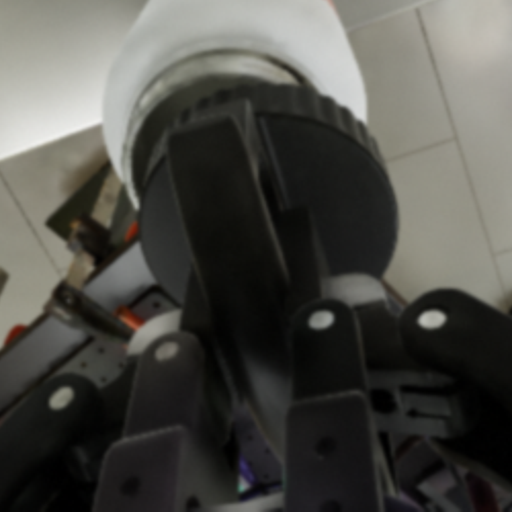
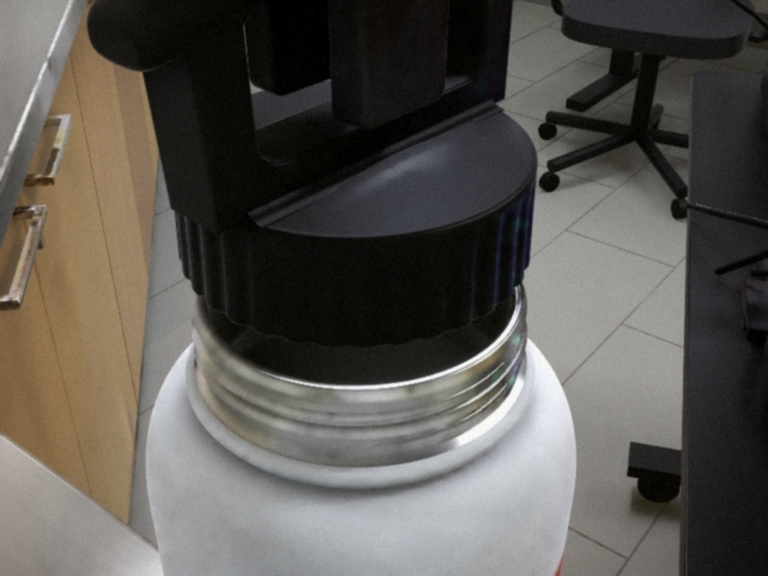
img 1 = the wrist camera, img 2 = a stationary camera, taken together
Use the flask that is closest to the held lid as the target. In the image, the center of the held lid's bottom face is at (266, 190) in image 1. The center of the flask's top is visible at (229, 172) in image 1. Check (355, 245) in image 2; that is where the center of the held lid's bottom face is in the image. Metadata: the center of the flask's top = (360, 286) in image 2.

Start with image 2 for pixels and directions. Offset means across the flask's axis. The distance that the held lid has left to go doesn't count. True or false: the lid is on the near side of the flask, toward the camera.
False
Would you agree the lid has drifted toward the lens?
No
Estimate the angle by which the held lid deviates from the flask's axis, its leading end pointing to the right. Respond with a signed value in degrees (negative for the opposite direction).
-1
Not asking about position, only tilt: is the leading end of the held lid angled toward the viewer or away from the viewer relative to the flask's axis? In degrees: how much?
1 deg away
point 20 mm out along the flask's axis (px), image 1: (226, 208)
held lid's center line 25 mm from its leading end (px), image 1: (264, 240)
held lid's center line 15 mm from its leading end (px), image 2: (355, 178)
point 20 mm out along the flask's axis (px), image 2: (358, 192)
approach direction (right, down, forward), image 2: [0.00, 0.84, 0.55]
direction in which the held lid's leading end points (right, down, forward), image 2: [-0.02, 0.82, 0.57]
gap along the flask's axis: 2 mm
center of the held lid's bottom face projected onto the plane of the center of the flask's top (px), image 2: (355, 253)
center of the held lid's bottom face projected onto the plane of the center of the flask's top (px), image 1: (266, 187)
